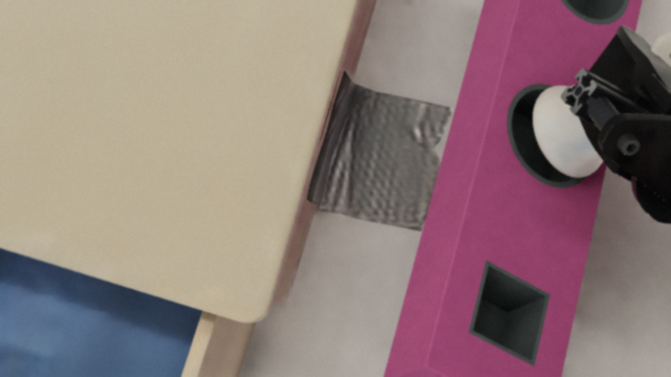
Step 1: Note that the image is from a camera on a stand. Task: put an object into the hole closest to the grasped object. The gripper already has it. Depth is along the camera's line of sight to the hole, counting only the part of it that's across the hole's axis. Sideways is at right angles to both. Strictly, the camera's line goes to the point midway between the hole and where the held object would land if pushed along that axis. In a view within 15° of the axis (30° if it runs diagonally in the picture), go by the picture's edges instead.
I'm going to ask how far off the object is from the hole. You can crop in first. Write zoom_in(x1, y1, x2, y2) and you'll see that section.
zoom_in(471, 30, 671, 230)
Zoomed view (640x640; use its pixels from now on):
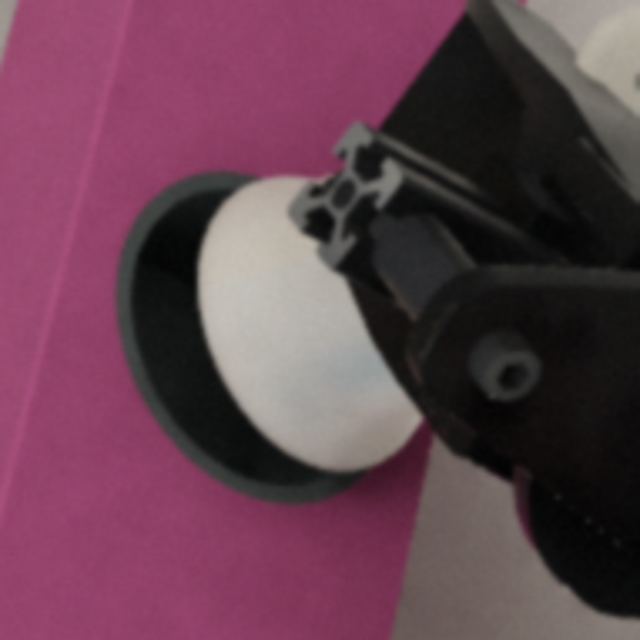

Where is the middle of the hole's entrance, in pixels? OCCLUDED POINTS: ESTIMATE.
(259, 336)

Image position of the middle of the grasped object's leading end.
(305, 327)

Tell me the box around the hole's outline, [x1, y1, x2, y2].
[131, 189, 383, 485]

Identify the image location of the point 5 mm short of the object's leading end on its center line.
(342, 311)

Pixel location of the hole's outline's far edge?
(359, 283)

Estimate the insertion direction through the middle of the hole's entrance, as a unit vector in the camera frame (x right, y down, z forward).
[-0.51, 0.30, 0.81]

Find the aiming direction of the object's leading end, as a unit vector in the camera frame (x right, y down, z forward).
[-0.61, 0.29, 0.74]

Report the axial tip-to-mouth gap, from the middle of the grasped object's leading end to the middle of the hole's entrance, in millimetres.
2.8 mm

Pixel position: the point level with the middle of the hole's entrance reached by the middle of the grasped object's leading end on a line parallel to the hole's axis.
(287, 336)

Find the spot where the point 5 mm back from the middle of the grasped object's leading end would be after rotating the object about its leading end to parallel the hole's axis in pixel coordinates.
(337, 310)

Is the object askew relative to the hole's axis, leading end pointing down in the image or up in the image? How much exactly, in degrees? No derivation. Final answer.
up, 3 deg

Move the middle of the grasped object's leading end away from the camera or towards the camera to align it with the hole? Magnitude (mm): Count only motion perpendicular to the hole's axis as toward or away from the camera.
towards, 3.3 mm

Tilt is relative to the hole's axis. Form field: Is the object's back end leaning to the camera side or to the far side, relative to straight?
The back end leans 7° to the far side.
